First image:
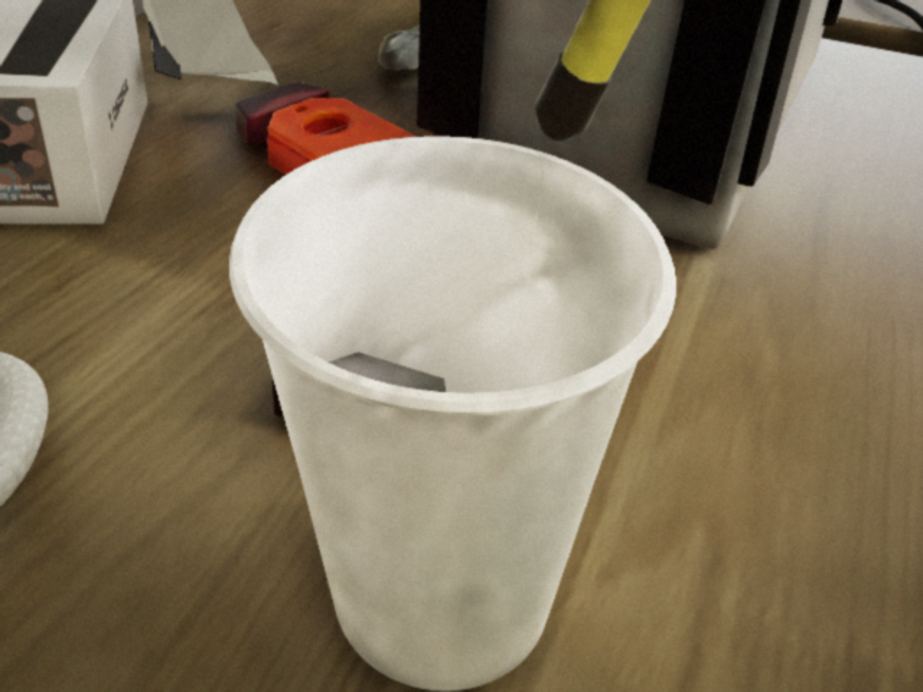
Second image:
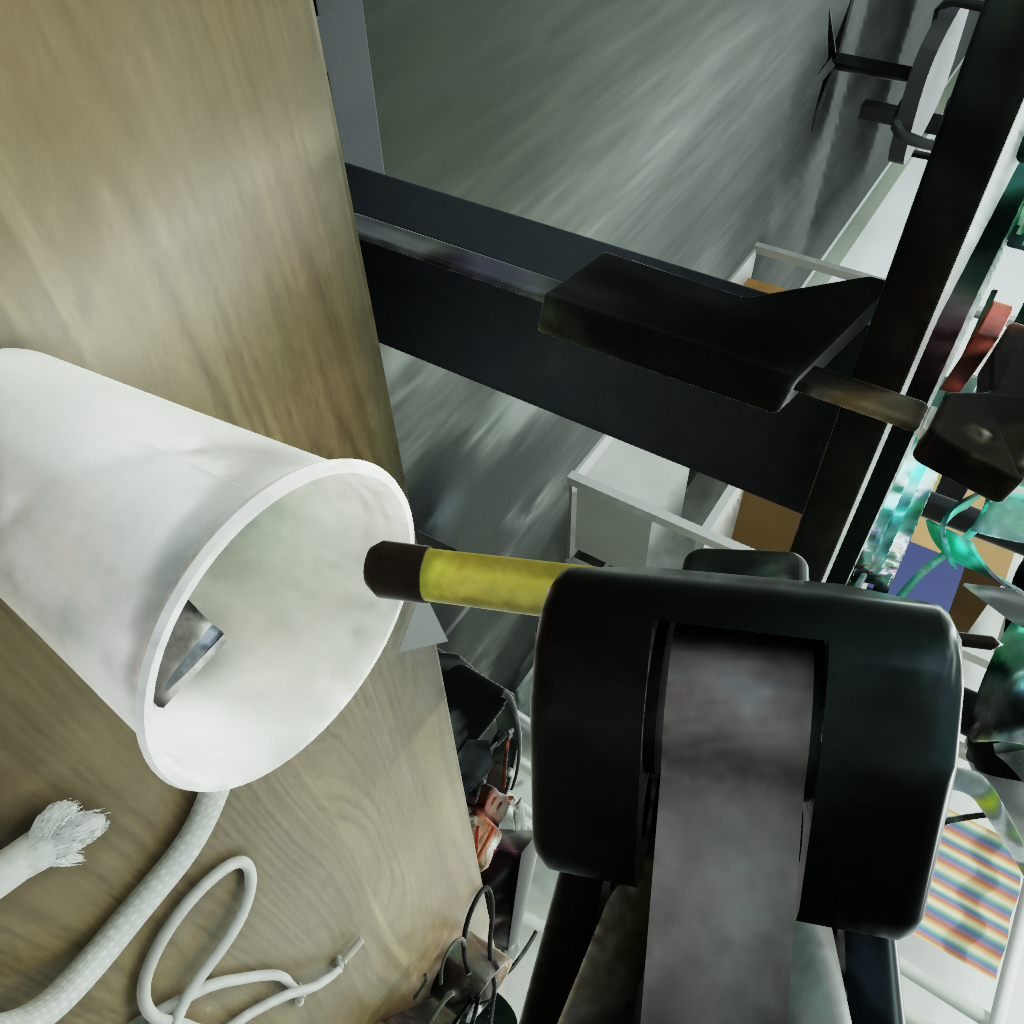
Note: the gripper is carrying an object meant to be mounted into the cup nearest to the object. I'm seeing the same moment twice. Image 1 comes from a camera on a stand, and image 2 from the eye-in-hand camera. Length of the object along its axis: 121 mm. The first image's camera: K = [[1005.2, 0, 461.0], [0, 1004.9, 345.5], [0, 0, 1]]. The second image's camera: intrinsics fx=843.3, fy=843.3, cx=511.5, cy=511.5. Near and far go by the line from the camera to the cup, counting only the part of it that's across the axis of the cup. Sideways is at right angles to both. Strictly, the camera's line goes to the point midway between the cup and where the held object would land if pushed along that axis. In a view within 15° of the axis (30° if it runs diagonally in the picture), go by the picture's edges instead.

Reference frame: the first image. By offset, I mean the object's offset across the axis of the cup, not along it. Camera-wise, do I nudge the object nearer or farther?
nearer

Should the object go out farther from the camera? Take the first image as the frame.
No

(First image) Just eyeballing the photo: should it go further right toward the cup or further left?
It should go further left.

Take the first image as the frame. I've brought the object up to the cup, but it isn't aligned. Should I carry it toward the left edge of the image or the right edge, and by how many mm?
The left edge, 18.2 mm

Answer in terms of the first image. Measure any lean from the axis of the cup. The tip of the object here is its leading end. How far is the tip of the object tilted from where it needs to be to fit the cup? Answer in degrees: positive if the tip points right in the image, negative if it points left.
-18°

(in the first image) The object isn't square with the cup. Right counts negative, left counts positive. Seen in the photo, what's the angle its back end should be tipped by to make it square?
18°

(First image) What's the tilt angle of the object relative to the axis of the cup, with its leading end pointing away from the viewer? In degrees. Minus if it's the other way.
1
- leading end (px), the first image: (555, 128)
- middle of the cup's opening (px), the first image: (451, 247)
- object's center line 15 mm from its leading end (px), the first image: (588, 61)
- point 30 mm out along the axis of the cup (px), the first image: (459, 103)
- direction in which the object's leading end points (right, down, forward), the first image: [-0.36, 0.71, 0.61]
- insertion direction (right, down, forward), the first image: [-0.05, 0.79, 0.62]
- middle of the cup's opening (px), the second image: (300, 630)
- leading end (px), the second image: (371, 569)
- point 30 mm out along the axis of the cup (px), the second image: (399, 690)
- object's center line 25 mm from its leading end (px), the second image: (481, 585)
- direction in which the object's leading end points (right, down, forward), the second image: [-0.96, -0.12, 0.25]
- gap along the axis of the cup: 17.6 mm
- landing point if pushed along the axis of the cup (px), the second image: (309, 536)
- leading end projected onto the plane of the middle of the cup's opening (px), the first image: (545, 205)

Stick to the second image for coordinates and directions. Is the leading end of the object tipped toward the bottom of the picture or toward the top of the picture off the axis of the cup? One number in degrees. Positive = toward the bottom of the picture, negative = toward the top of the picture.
18

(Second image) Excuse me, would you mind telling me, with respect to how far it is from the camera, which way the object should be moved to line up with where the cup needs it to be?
Farther from the camera

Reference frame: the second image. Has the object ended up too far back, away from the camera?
No
